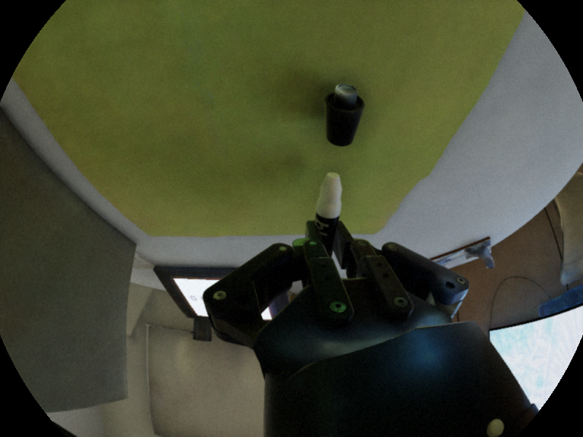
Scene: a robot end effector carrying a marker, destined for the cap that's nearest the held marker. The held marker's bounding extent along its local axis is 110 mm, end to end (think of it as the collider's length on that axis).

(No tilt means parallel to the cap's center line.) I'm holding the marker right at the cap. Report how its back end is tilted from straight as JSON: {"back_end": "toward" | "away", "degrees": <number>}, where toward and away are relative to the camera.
{"back_end": "toward", "degrees": 27.6}
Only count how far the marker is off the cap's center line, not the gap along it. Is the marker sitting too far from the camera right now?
No
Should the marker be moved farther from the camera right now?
Yes
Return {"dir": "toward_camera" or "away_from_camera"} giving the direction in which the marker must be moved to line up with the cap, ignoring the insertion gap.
{"dir": "away_from_camera"}
